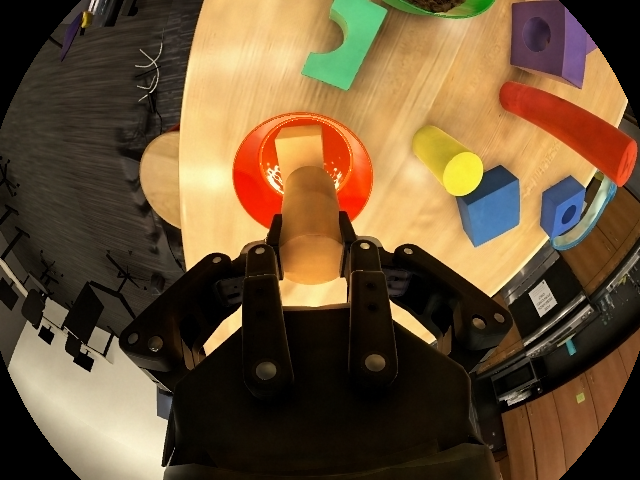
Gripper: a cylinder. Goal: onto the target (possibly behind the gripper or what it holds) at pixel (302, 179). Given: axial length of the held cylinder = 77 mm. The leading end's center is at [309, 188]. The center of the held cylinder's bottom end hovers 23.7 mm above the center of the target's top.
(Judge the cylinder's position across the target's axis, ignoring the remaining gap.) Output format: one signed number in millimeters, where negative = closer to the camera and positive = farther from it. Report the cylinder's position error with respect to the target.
-5.4

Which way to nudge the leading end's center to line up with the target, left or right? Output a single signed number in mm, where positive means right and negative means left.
-6.7

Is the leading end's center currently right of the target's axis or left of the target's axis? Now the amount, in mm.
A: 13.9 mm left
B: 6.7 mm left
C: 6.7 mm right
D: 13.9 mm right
C

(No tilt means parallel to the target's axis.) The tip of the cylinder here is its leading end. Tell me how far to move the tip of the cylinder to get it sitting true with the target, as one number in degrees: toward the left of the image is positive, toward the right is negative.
-4°

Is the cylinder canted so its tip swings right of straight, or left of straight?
Left

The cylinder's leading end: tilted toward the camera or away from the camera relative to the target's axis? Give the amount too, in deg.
Away, 1°

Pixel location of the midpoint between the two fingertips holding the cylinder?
[310, 225]

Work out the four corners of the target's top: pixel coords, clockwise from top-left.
[274, 139], [321, 135], [327, 214], [288, 216]

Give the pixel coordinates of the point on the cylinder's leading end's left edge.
[284, 186]

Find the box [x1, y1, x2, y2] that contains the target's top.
[274, 135, 327, 216]

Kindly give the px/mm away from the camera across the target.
1.0

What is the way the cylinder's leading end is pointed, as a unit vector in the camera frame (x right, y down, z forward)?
[-0.06, -0.66, 0.75]

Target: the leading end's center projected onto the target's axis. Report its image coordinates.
[300, 193]

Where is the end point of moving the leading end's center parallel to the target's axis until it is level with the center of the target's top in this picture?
[311, 174]
